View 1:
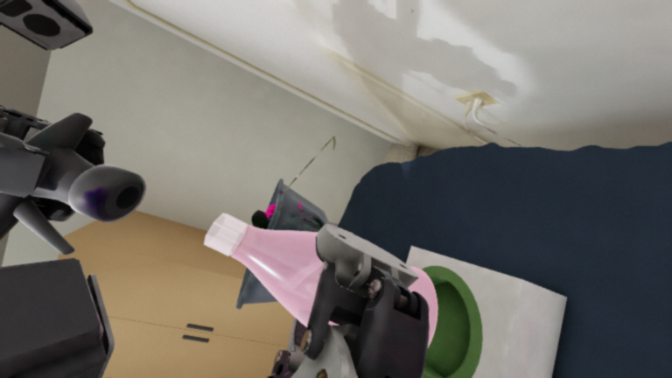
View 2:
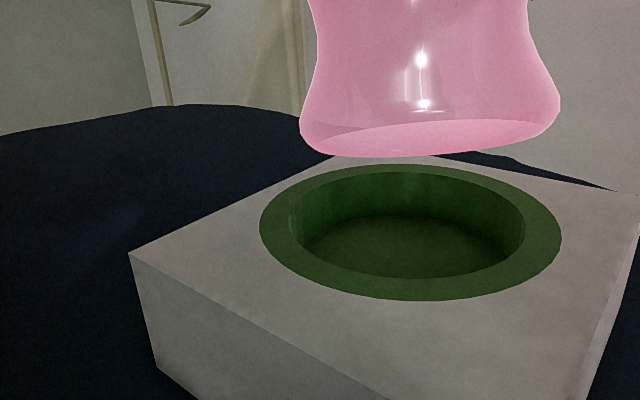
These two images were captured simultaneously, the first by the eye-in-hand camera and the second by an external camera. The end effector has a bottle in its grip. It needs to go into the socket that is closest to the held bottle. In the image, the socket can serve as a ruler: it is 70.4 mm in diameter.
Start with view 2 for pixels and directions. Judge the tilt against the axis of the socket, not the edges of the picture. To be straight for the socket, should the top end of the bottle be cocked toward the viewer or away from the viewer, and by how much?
Toward the viewer, 9°
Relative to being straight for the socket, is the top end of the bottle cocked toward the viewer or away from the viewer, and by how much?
Away from the viewer, 9°
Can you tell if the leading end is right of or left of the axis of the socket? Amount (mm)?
5 mm right
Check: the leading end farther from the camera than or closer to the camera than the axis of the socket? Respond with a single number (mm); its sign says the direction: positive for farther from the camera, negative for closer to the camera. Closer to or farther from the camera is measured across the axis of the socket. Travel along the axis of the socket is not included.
-1
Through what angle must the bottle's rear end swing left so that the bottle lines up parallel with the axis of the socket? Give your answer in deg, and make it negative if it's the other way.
-6
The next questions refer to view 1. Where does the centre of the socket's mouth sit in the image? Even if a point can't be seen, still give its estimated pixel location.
(430, 321)
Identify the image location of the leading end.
(409, 315)
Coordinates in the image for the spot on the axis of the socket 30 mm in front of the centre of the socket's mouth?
(400, 313)
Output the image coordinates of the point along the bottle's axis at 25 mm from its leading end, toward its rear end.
(380, 302)
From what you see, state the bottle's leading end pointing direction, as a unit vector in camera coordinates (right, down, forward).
[0.89, 0.44, 0.11]
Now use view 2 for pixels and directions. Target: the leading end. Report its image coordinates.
(423, 135)
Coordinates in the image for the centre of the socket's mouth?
(402, 213)
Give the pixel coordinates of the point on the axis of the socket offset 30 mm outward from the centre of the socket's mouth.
(405, 117)
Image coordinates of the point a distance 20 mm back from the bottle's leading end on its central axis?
(419, 61)
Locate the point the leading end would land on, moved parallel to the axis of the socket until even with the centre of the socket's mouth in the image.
(419, 215)
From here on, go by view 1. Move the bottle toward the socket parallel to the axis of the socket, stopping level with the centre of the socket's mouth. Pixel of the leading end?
(435, 322)
